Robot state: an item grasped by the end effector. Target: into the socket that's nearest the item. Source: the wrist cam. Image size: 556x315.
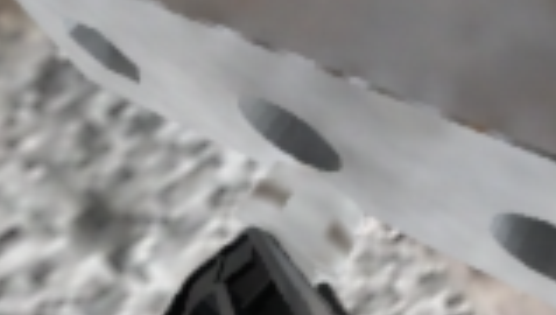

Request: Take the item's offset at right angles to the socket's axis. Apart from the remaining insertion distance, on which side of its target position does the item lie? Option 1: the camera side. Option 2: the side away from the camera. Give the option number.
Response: 1
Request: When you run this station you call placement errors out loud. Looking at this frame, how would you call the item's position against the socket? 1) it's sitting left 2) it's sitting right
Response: 2
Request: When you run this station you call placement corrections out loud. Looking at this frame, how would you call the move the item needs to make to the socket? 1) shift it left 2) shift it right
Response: 1
